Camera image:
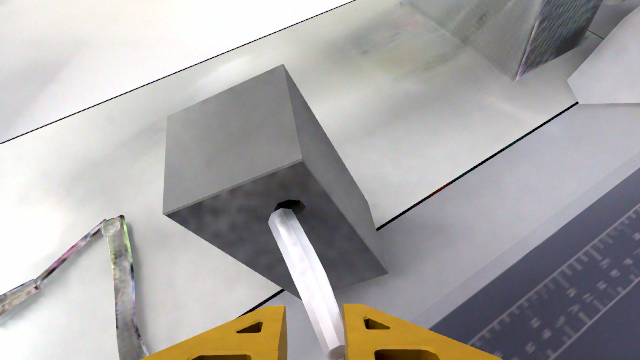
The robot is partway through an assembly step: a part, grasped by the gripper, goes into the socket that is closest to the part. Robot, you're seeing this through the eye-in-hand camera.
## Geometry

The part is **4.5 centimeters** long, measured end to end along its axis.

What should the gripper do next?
Tilt the part's tail end 11° left and 20° to the far side, pivoting on its leading end. Move the part 3 mm right. Then guide it straight in.
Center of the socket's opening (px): (290, 208)
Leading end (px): (282, 219)
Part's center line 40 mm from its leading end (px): (334, 329)
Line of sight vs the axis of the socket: 58°
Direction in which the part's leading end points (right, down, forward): [-0.36, -0.52, 0.78]
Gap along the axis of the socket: 3 mm
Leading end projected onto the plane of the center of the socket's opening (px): (280, 209)
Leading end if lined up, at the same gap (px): (291, 218)
